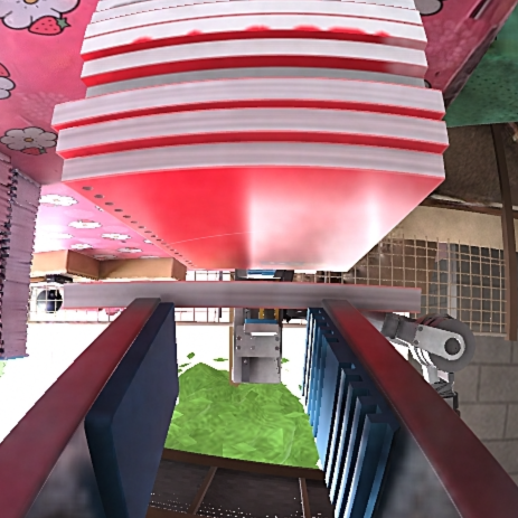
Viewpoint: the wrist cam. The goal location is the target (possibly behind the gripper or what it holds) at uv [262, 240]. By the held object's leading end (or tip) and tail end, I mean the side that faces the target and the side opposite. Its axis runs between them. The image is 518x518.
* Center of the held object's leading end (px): [240, 286]
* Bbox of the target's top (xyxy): [58, 179, 447, 271]
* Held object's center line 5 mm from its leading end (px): [239, 299]
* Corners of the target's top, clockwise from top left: [58, 183], [447, 179], [347, 271], [190, 269]
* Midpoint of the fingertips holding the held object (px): [241, 348]
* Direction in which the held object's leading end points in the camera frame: [0.01, -0.99, -0.16]
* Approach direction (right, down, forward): [0.02, -1.00, -0.06]
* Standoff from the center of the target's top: 15.1 mm
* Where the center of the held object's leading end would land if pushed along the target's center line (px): [241, 246]
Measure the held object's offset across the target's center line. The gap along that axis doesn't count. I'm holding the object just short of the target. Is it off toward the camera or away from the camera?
It's off away from the camera.
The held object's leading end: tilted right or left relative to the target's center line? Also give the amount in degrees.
Left, 0.6°
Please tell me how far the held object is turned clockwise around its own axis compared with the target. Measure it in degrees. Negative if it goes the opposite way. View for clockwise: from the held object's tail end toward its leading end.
6.7
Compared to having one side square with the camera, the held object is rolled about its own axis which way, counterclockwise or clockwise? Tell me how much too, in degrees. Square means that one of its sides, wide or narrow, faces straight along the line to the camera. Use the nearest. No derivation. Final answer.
Clockwise, 0.7°
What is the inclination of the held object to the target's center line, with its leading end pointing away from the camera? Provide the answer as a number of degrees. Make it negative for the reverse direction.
-5.5
